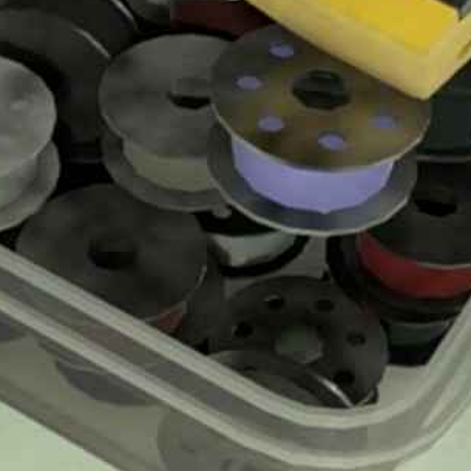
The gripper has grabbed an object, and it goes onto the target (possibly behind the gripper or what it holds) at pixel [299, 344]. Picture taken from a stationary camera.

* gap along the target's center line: 29 mm
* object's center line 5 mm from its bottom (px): (317, 120)
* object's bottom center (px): (312, 157)
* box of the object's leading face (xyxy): [205, 88, 415, 235]

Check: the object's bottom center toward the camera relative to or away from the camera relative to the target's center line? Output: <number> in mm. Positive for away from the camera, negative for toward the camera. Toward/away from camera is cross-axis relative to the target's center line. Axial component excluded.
1

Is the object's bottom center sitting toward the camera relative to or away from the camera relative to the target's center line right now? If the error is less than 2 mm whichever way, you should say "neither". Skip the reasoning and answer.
neither
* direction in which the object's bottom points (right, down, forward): [-0.13, 0.68, 0.72]

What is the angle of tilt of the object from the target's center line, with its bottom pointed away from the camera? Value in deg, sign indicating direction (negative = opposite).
-1
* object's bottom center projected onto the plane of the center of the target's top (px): (287, 337)

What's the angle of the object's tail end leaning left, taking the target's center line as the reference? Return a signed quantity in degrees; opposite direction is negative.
0
